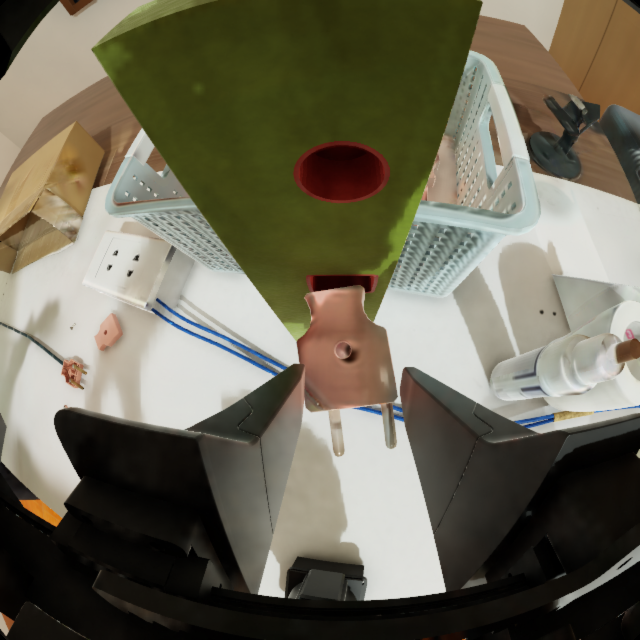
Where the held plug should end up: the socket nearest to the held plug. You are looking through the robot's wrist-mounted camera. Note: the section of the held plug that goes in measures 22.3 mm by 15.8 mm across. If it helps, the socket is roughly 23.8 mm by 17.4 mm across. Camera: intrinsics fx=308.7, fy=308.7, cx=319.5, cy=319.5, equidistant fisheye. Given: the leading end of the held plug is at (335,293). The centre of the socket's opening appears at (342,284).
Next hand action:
Swing the held plug's tail end 6.9° to the left, pivoting on its leading end. Roll it 5.6° clockwise, as seen from its tail end. Move the held plug 3 mm to the right. Then slide it straight in.
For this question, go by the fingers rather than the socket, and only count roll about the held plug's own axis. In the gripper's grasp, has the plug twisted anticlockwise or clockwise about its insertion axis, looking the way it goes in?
Anticlockwise
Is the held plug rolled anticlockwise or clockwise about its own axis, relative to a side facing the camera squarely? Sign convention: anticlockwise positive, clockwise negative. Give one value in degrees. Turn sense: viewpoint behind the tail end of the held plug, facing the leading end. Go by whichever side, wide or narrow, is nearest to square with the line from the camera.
4.2
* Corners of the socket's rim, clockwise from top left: (308,276), (375,275), (371,292), (313,292)
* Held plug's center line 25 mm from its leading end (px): (343,359)
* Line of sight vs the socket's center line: 68.9°
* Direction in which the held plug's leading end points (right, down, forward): [-0.11, -0.96, 0.26]
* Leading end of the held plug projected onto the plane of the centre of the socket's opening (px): (335,284)
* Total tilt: 6.9°
